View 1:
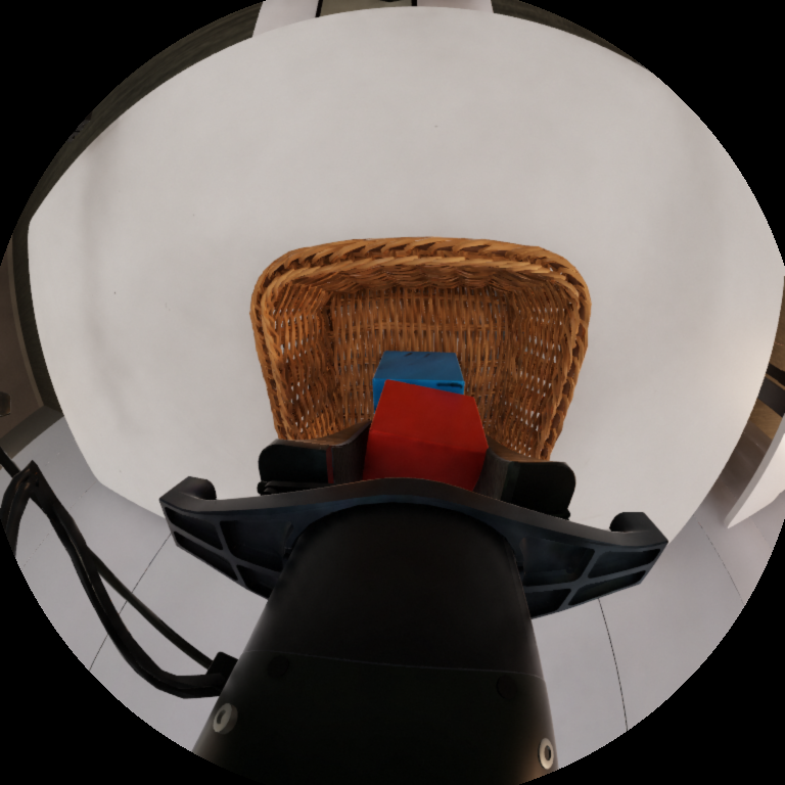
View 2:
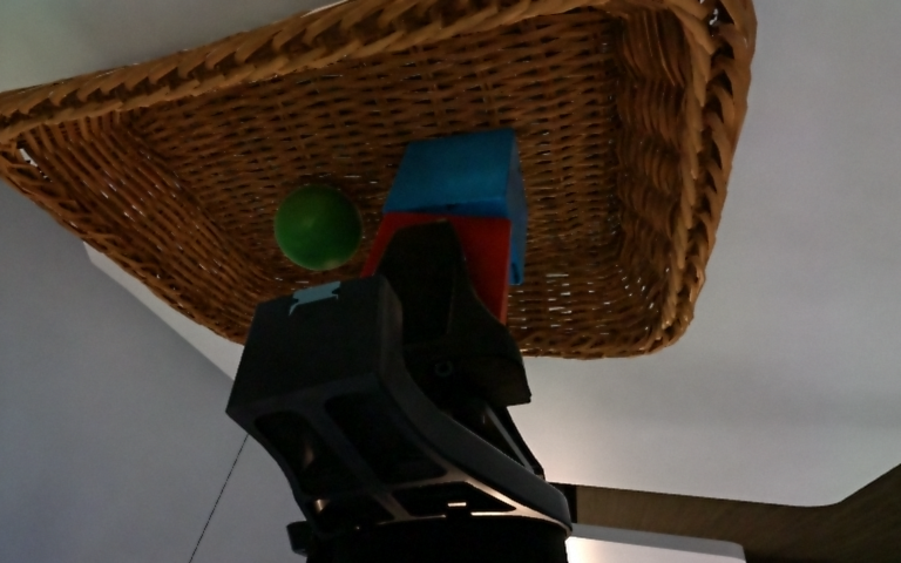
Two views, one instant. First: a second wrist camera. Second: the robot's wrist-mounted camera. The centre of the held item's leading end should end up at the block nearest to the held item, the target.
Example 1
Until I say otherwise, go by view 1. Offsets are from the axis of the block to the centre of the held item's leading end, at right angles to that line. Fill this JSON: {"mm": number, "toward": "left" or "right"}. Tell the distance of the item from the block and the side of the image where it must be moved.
{"mm": 2.4, "toward": "left"}
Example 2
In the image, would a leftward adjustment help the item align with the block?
Yes
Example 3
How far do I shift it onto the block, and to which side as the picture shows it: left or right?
2.4 mm to the left
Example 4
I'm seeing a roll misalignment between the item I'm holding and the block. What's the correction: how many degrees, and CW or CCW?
11° CCW
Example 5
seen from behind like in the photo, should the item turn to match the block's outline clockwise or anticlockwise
anticlockwise
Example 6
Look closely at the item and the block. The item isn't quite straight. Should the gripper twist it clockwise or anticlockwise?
anticlockwise
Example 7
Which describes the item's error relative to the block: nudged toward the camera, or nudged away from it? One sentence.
It's nudged away from the camera.
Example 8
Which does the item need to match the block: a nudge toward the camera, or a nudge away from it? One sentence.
It needs a nudge toward the camera.
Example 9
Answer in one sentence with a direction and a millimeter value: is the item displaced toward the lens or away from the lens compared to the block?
It is displaced 2.4 mm away from the lens.
